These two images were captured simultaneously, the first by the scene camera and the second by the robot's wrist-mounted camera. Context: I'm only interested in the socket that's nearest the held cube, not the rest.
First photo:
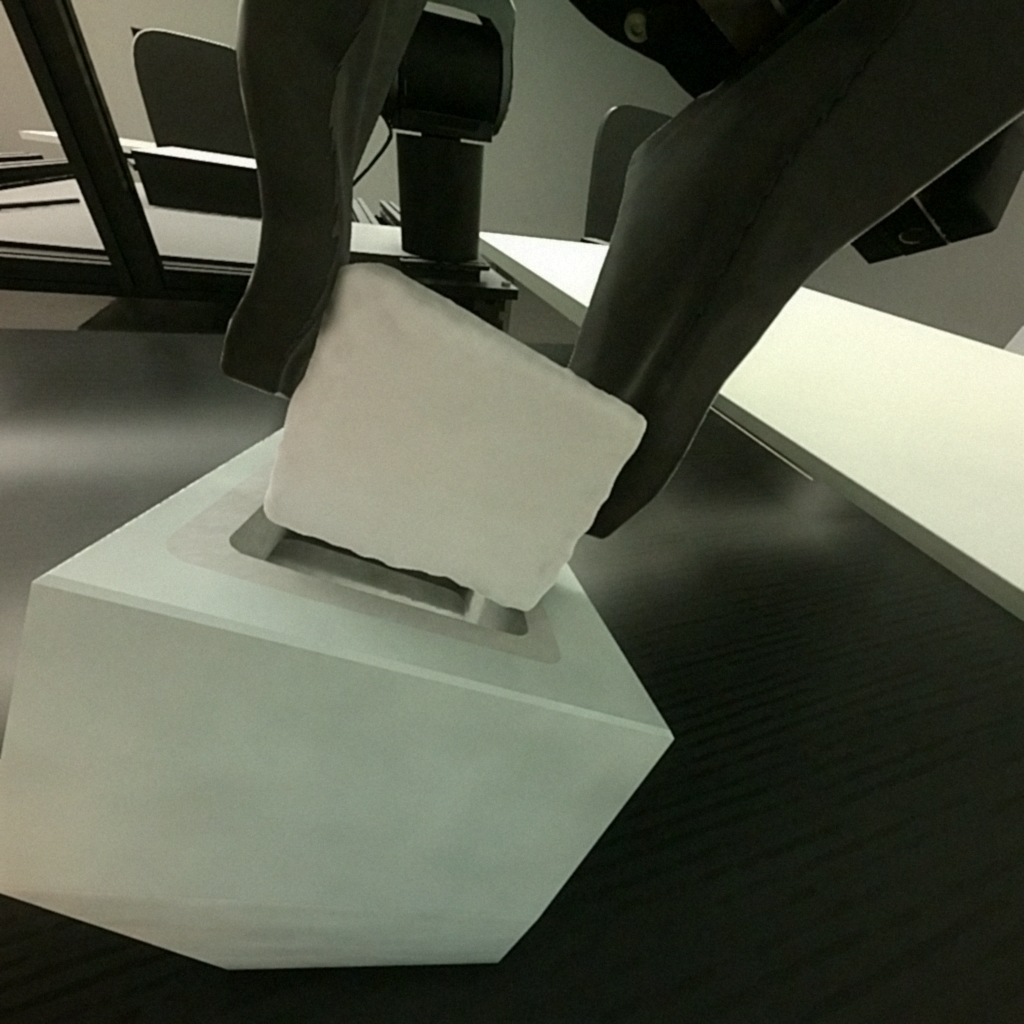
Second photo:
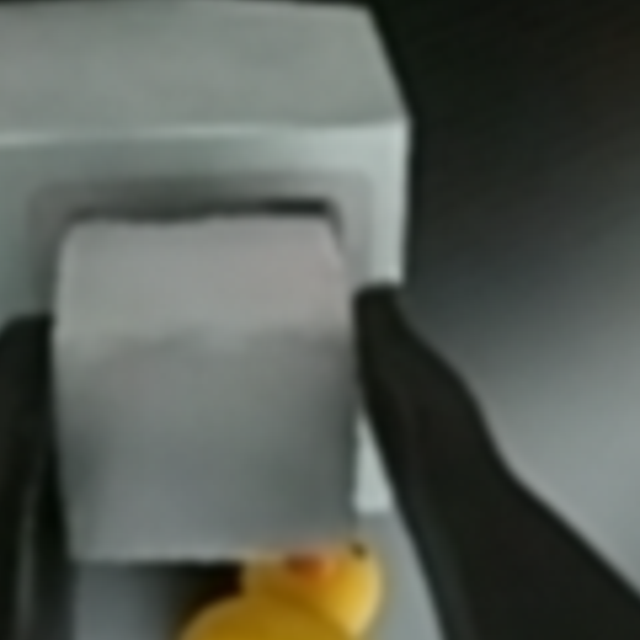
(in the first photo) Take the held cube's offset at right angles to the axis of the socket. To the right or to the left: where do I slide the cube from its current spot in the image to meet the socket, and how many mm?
To the left, 1.0 mm
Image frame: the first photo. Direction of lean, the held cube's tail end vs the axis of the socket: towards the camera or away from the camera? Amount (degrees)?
Towards, 7 deg
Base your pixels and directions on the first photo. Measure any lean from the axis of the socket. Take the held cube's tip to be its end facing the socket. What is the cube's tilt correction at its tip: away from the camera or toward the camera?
The tip needs 7° toward the camera.
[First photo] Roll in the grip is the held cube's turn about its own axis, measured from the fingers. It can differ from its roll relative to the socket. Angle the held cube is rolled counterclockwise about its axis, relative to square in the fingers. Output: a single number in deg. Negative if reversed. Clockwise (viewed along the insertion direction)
-7
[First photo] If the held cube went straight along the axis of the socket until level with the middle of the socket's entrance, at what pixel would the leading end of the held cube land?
(409, 541)
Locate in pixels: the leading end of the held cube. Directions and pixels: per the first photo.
(421, 513)
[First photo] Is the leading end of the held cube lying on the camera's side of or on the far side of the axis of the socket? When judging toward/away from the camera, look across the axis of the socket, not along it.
Camera's side
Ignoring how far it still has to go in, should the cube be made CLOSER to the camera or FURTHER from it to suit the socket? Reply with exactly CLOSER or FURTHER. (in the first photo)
FURTHER
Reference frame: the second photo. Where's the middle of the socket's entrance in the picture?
(203, 316)
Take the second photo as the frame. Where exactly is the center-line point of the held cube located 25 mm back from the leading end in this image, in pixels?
(201, 439)
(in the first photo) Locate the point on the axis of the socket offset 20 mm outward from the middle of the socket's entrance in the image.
(458, 413)
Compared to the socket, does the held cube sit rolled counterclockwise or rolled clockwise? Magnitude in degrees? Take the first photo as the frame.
Clockwise, 1 deg
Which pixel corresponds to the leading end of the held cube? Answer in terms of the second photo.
(197, 327)
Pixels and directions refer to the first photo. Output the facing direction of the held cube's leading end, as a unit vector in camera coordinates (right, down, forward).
[-0.47, 0.80, 0.37]
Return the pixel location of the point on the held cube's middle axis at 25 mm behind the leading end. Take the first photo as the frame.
(499, 351)
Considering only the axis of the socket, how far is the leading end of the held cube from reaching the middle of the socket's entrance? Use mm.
4.9 mm
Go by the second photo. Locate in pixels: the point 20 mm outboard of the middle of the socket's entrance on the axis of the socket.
(208, 415)
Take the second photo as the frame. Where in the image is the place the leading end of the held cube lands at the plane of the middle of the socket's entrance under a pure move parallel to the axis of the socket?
(196, 305)
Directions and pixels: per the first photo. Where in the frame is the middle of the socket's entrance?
(404, 534)
